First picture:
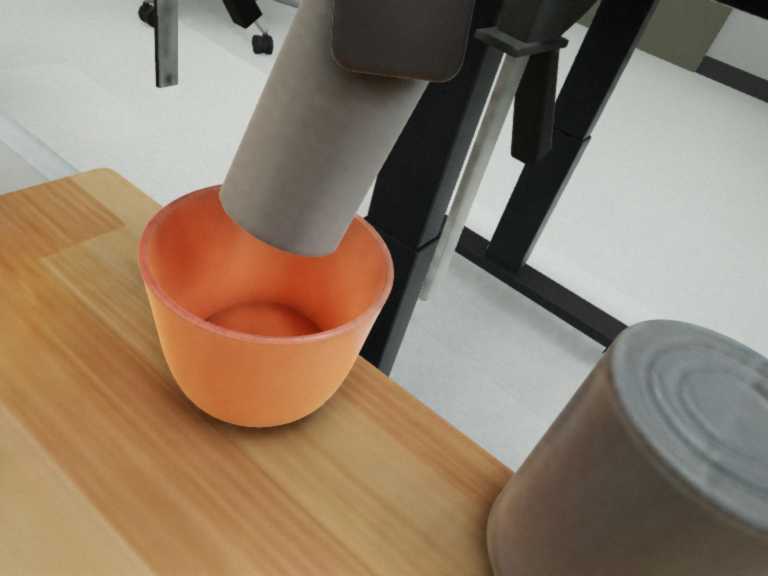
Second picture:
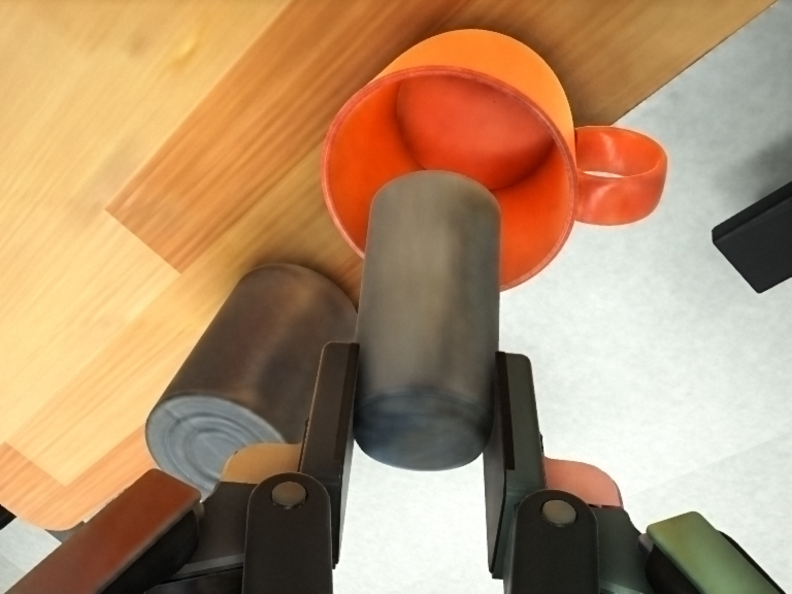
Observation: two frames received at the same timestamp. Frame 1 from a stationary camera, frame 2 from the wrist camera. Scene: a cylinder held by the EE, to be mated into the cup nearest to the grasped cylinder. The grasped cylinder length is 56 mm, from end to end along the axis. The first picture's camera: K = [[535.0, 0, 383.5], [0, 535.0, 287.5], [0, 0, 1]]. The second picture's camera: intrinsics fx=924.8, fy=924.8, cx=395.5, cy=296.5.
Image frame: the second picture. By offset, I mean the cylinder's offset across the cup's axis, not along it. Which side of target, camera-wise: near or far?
Far.

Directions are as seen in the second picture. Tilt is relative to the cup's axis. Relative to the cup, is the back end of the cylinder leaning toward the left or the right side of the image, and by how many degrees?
Toward the right side, 14 degrees

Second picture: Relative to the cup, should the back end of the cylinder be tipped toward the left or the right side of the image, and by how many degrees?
Toward the left side, 14 degrees

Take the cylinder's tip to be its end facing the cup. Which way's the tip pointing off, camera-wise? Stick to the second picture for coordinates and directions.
Toward the camera.

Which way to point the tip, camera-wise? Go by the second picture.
Away from the camera.

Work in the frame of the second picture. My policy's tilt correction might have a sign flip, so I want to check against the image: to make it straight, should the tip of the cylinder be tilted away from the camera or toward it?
The tip should be tilted away from the camera.
